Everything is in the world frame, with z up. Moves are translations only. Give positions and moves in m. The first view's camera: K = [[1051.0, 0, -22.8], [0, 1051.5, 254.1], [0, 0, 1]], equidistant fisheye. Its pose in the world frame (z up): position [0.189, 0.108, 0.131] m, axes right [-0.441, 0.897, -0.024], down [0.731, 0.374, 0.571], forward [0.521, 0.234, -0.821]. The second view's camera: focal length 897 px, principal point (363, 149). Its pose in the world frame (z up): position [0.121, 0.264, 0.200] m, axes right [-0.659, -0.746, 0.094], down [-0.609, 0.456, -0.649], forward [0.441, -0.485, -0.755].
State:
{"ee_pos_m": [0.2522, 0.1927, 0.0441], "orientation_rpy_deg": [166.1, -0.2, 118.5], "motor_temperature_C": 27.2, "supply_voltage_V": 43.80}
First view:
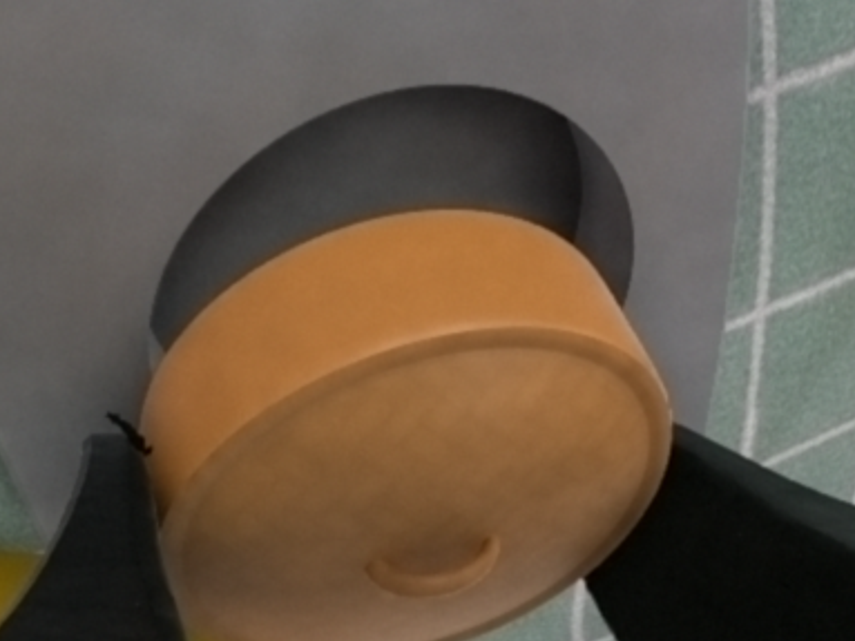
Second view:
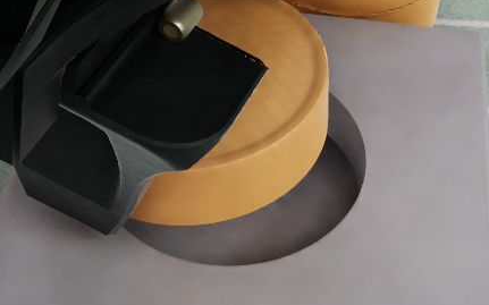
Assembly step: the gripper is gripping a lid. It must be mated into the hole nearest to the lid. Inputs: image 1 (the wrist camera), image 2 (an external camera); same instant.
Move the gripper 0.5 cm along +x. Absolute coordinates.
[0.2572, 0.1927, 0.0441]

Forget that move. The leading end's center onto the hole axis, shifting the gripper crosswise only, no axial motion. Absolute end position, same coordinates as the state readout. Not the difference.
[0.2425, 0.1892, 0.0441]
